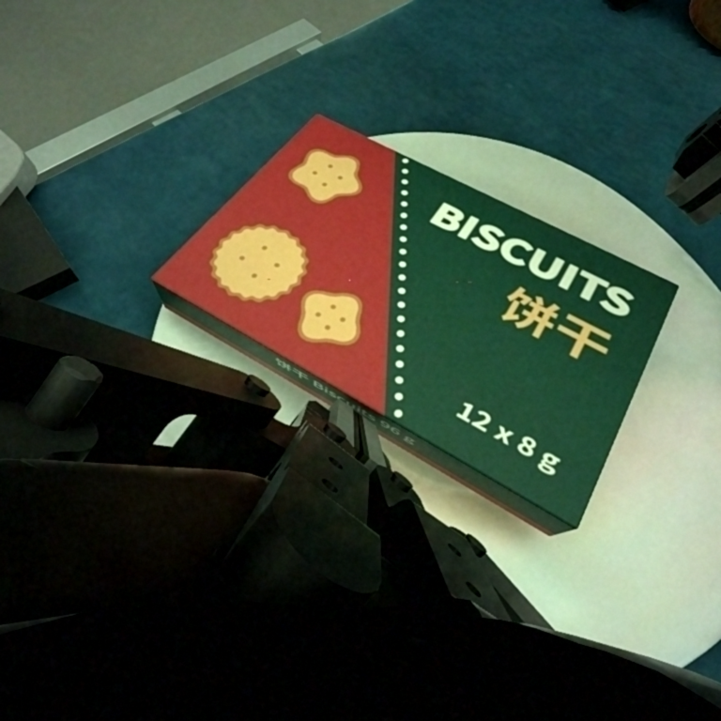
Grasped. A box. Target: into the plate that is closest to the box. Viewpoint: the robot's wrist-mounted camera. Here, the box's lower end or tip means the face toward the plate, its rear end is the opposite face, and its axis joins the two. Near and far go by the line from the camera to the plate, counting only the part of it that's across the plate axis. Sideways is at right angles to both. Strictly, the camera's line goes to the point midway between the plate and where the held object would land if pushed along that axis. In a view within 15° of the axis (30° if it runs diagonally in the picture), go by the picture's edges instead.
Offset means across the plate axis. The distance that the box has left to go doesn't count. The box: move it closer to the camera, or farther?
Closer

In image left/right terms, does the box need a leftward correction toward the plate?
No

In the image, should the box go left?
No

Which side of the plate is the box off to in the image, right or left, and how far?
Left, 25.8 mm
